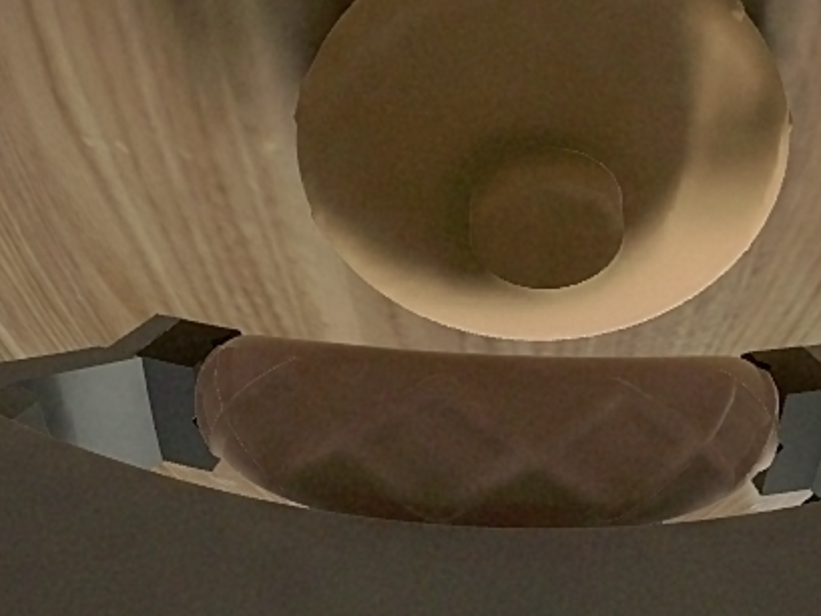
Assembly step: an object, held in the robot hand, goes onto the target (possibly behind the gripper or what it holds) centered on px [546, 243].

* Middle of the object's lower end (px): (490, 360)
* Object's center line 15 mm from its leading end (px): (486, 465)
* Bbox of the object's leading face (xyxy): [229, 329, 752, 365]
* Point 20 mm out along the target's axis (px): (550, 344)
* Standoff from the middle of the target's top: 22.9 mm
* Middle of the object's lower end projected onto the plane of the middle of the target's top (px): (495, 243)

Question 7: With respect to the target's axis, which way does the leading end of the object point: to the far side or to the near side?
Near side

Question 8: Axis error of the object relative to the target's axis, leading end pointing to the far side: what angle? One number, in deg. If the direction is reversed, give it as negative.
-32

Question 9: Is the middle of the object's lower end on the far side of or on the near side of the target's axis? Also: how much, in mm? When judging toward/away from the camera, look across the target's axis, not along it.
0.0 mm

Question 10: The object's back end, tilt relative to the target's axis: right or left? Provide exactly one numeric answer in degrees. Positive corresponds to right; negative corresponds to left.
-1
